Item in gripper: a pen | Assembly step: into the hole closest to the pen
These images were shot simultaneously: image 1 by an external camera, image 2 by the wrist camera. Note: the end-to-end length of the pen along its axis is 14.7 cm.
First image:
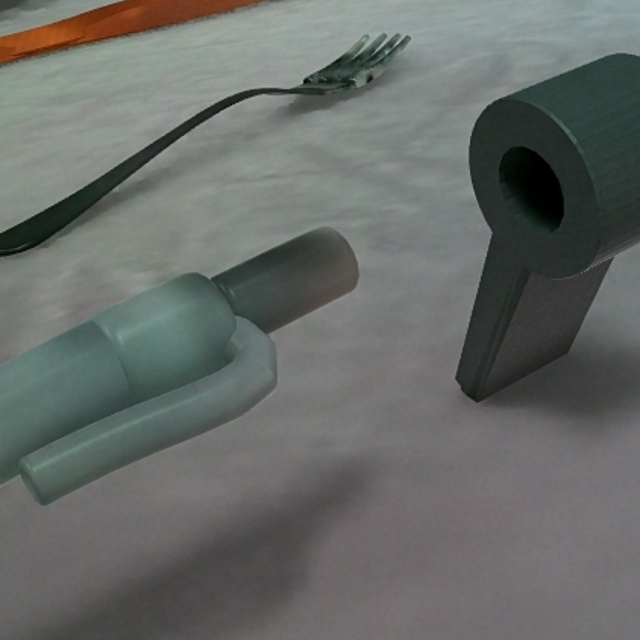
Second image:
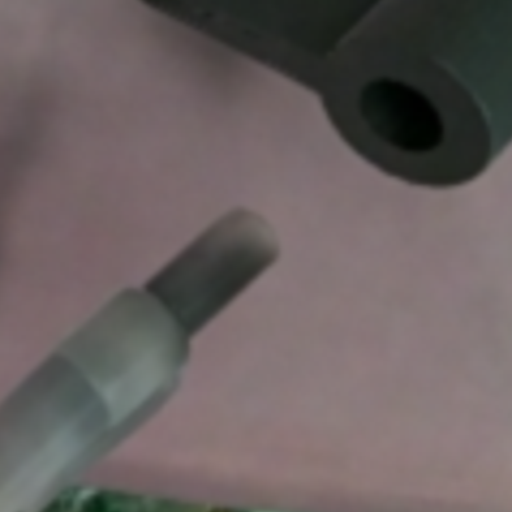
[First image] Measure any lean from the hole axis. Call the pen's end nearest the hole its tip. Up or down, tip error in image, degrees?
Up 3°
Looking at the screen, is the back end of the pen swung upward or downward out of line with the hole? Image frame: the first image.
downward
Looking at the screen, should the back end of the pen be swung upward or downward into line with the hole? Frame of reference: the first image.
upward
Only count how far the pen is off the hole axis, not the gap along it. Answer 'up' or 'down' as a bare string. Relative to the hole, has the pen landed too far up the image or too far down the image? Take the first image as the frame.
up
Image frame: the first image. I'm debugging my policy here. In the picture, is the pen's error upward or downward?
Upward
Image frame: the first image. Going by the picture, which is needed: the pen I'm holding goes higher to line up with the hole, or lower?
lower
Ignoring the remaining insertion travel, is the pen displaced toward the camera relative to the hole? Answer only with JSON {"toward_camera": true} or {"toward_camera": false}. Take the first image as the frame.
{"toward_camera": false}
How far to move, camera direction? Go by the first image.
4 mm toward the camera.
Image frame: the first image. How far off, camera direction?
4 mm too far from the camera.
